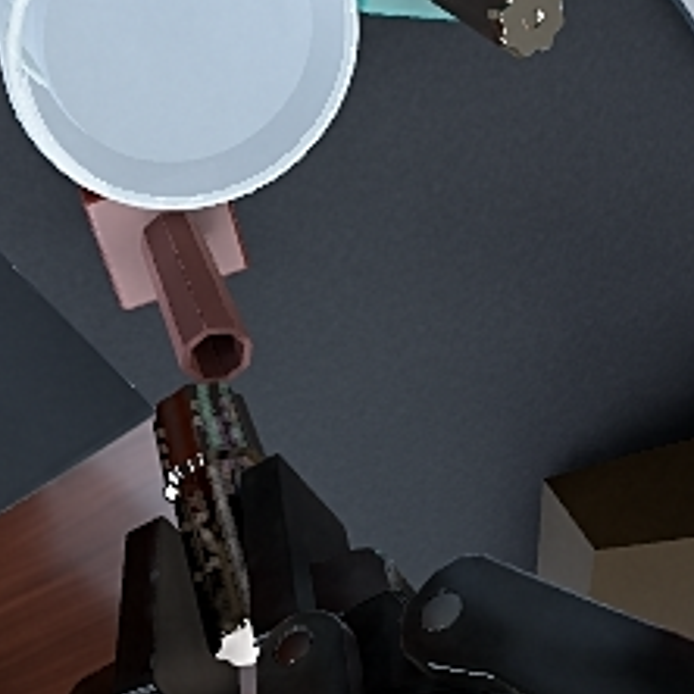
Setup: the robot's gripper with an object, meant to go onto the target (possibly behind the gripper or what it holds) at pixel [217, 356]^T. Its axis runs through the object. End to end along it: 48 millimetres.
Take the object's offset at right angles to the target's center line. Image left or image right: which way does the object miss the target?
Image left
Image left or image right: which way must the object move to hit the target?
Image right
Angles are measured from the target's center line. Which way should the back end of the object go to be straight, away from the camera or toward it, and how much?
Toward the camera, 9 degrees.
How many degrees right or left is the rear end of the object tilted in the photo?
2° left.
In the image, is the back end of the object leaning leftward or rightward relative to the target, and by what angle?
Leftward, 2°
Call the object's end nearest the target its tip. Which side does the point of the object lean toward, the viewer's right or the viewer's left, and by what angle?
The viewer's right, 2°
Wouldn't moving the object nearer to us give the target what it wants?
Yes
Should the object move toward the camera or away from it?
toward
